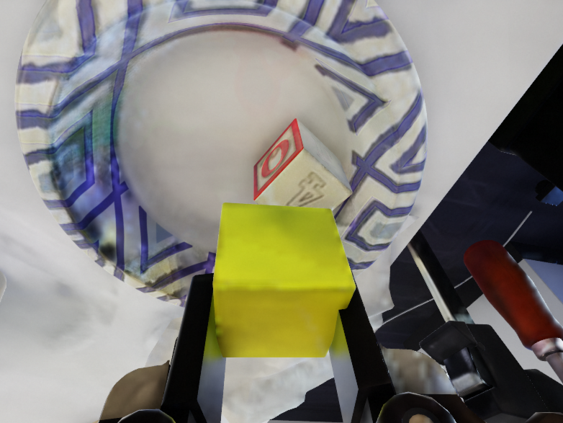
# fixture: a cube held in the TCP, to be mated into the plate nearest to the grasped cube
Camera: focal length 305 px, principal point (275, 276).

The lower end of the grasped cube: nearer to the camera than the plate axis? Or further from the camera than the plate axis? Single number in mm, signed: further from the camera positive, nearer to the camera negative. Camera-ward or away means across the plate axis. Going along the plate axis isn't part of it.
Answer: -11.9
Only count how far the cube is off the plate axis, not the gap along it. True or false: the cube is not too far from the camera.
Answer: True
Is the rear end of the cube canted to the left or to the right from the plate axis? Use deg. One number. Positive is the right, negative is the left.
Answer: 0
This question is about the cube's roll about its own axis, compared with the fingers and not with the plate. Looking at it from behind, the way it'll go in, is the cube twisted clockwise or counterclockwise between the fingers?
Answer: clockwise
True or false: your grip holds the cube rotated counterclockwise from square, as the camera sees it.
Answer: False
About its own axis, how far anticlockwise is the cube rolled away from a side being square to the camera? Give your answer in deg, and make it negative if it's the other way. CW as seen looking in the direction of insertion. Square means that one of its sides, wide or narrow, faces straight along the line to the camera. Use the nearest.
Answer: -9
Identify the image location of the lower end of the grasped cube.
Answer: (272, 246)
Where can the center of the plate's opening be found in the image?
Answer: (236, 208)
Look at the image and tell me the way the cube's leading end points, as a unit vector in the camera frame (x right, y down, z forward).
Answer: [-0.06, -0.72, 0.69]
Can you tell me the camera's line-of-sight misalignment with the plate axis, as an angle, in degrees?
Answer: 35
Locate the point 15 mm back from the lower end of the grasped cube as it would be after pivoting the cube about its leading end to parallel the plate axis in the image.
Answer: (275, 283)
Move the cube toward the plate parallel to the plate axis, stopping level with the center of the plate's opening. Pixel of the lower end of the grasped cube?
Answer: (269, 183)
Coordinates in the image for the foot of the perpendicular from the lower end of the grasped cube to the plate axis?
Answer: (231, 272)
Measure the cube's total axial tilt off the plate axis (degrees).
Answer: 1
